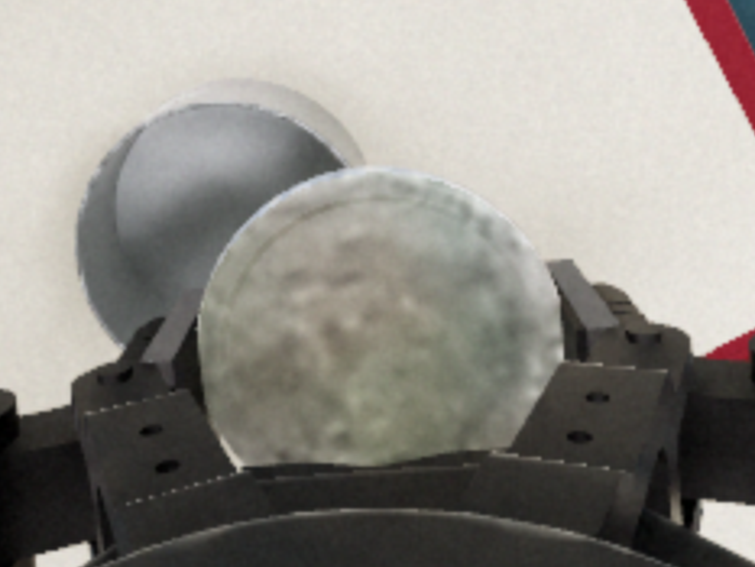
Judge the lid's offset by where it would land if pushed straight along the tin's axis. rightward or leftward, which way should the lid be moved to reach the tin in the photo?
leftward
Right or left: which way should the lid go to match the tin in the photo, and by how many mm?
Left, 29.1 mm
